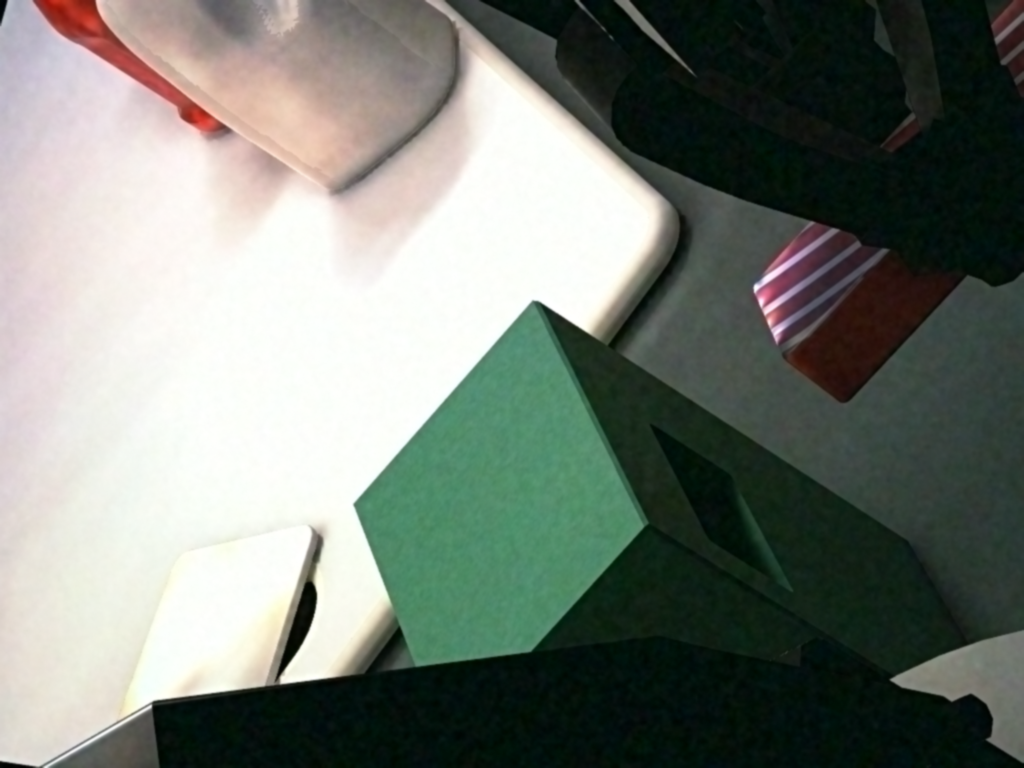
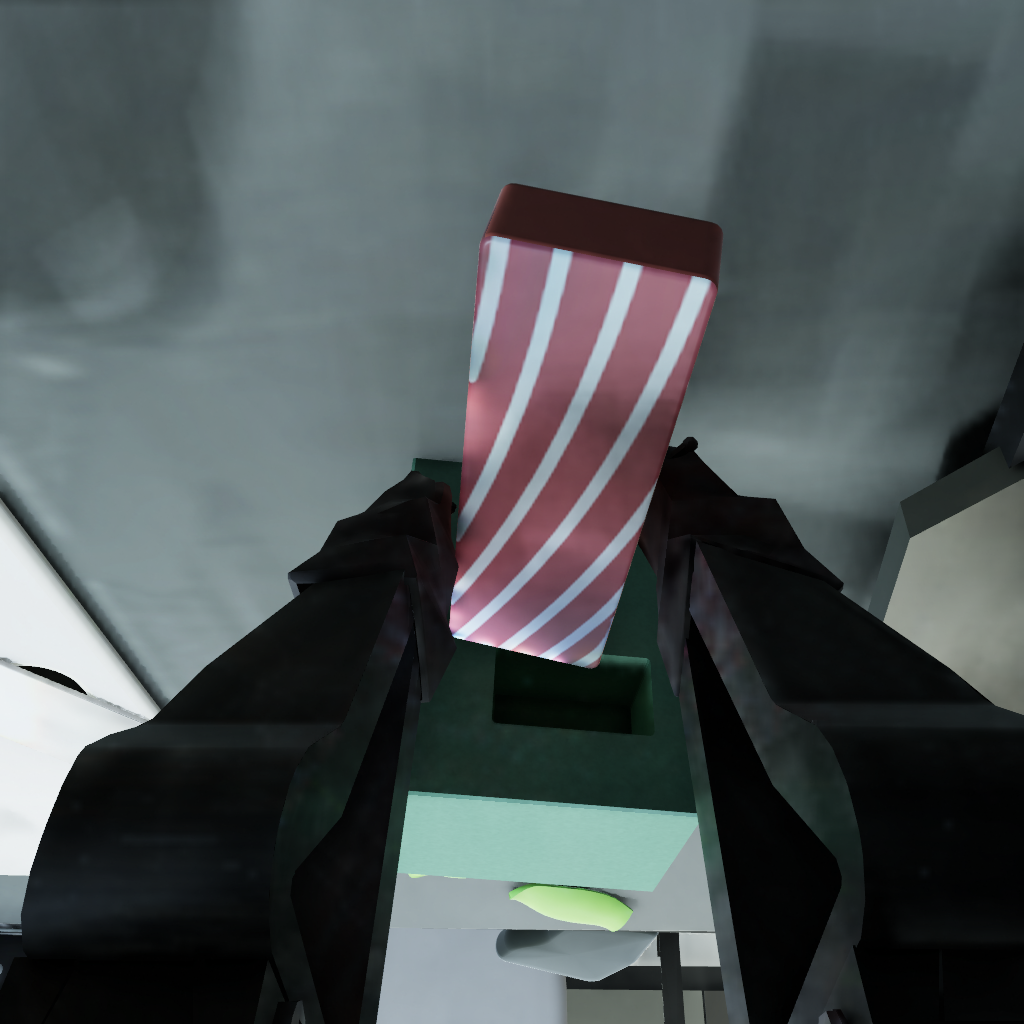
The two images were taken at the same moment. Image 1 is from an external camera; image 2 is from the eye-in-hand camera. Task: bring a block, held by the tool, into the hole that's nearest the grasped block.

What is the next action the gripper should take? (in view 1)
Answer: Roll the block 9° counterclockwise, as seen from its rear end. Shift the block 7 mm right and 8 mm to the near side. Then push it straight in.

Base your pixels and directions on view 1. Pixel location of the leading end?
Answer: (796, 346)

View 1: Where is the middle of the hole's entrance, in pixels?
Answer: (720, 506)

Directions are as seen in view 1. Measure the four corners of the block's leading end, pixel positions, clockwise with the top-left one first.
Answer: (749, 286), (809, 331), (844, 408), (782, 362)

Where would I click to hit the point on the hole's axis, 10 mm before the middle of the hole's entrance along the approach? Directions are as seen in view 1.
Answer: (768, 453)

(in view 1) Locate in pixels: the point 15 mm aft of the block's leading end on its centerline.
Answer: (870, 266)

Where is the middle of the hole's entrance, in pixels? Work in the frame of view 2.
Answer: (573, 689)

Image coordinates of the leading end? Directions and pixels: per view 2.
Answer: (528, 626)

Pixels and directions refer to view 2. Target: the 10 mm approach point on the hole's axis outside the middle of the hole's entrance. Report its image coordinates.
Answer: (582, 662)

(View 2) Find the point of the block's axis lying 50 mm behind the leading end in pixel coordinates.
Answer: (571, 407)

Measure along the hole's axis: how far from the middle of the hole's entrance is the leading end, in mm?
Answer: 22 mm

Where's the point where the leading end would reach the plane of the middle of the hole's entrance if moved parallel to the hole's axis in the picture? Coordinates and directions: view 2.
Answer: (515, 689)

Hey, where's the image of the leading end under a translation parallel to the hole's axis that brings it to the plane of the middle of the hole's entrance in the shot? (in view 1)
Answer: (692, 460)

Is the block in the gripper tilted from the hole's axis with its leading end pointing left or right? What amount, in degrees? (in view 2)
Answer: 0°
